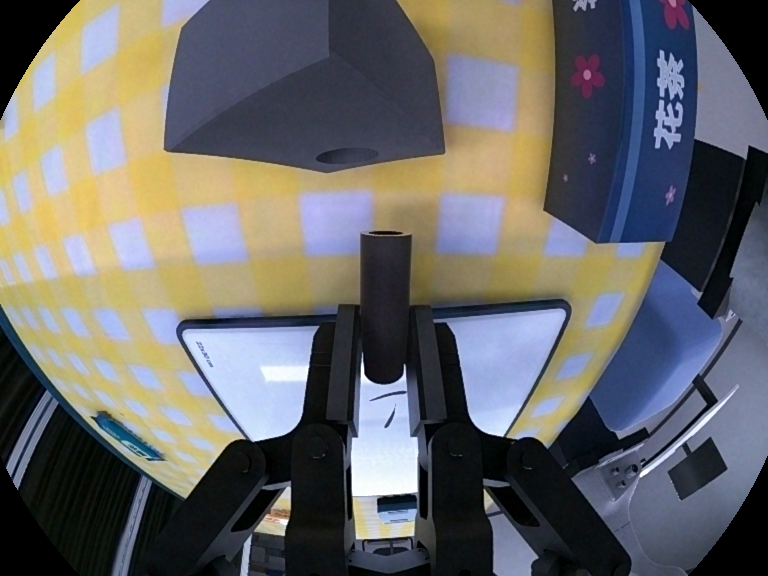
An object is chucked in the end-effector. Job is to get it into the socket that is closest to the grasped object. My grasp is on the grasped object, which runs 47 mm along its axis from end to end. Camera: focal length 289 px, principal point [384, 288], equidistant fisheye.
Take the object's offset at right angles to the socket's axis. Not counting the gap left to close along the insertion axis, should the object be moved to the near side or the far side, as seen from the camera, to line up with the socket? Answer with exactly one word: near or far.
near

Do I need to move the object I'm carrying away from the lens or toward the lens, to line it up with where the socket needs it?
I need to move it toward the lens.

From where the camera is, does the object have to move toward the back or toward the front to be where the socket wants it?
front

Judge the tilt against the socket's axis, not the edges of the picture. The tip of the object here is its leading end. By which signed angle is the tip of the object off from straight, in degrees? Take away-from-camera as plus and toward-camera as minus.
-3.8°

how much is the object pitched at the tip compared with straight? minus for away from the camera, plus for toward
+3.8°

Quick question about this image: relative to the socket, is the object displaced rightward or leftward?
It's displaced rightward.

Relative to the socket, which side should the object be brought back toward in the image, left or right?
Left

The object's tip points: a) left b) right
b

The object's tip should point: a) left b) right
a

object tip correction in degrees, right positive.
-4.5
